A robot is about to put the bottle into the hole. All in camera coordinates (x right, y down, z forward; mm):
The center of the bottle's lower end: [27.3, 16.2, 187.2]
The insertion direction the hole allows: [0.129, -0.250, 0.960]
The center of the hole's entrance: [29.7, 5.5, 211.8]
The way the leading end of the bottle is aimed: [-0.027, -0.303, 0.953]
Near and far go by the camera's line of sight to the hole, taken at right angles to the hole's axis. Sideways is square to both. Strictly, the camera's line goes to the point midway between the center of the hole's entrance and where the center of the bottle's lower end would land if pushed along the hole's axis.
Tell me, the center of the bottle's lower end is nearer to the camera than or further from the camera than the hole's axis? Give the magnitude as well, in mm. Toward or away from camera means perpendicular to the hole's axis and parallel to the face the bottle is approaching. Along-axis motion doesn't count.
Further, 4 mm
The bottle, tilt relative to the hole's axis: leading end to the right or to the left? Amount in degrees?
Left, 8.7 degrees
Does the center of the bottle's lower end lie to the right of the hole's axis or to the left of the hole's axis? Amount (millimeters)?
Right, 1 mm
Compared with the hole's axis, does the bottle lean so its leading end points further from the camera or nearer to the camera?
Nearer
